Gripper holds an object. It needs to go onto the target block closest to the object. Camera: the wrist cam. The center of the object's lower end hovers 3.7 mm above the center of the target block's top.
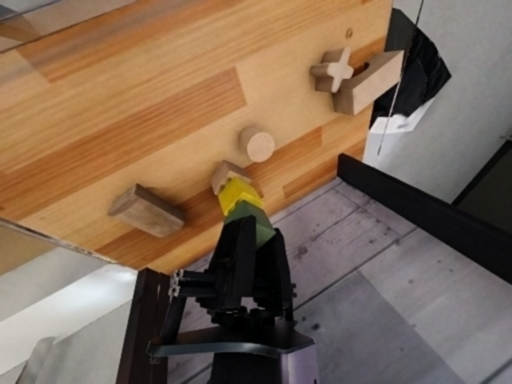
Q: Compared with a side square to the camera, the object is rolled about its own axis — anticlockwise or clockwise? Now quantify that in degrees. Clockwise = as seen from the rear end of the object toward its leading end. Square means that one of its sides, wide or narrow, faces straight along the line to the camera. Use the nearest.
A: 34 deg anticlockwise

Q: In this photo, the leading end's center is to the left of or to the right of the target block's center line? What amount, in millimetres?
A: 3.3 mm left

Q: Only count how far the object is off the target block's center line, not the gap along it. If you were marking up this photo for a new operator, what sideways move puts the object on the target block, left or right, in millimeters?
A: Right, 3.3 mm

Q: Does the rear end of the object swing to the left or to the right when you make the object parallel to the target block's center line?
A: Right

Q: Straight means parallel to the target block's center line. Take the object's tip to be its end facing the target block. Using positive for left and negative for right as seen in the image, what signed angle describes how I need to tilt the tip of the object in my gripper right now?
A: 5°

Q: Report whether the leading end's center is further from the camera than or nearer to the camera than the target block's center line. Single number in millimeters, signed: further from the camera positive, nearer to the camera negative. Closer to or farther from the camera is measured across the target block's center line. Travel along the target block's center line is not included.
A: 1.9

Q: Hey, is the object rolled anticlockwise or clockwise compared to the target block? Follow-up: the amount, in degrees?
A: 1 deg clockwise
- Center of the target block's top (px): (245, 209)
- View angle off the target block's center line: 46 deg
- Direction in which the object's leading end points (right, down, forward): [-0.31, -0.58, 0.76]
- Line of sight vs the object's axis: 47 deg
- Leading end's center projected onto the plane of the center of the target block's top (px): (242, 212)
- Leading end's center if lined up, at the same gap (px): (246, 212)
